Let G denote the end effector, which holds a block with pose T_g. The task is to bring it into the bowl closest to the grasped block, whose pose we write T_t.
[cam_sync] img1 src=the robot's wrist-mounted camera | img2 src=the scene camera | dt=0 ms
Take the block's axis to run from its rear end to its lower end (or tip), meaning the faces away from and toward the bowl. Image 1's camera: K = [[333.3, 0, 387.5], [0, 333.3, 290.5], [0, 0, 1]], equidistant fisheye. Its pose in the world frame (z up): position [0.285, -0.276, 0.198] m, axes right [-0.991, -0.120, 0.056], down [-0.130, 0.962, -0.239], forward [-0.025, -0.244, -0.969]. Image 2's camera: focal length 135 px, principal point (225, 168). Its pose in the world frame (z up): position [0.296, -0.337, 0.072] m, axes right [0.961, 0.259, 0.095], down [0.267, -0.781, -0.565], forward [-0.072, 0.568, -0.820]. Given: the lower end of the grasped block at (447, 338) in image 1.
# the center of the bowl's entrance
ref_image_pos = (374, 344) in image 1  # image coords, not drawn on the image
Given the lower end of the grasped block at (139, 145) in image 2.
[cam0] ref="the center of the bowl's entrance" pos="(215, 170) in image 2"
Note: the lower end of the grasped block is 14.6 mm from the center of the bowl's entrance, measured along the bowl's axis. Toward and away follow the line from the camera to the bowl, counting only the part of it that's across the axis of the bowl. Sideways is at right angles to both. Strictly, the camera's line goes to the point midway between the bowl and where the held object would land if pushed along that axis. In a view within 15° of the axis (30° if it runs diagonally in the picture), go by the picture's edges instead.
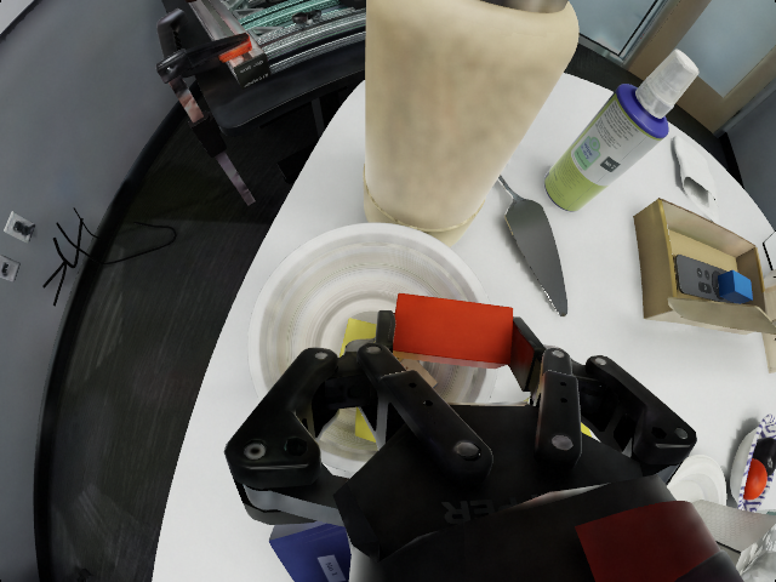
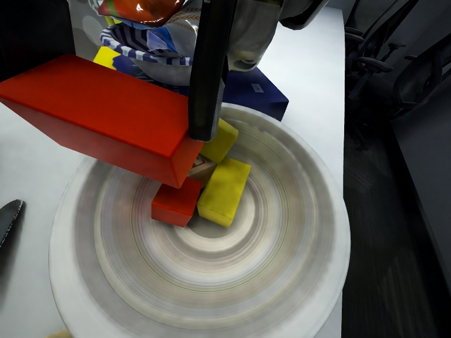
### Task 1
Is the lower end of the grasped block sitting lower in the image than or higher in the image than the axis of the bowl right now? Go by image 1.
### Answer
Higher

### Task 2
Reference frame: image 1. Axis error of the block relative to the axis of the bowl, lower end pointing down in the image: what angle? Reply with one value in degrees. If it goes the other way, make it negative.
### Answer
5

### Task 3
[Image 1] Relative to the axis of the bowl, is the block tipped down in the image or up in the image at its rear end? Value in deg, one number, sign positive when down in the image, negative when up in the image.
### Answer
-5

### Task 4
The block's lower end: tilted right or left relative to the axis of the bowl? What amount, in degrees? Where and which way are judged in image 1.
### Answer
Right, 5 degrees

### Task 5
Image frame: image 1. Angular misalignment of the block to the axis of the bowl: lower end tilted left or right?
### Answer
Right

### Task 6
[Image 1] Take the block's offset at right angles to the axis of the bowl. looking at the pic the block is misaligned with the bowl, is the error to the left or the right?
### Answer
to the right

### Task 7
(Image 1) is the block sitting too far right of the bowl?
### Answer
yes
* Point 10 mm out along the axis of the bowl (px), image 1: (374, 342)
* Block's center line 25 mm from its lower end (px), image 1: (454, 328)
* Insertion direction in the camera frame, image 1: [-0.06, 0.24, 0.97]
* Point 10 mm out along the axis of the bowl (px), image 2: (216, 160)
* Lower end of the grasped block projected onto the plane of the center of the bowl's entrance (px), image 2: (149, 162)
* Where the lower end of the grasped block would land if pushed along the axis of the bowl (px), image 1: (441, 340)
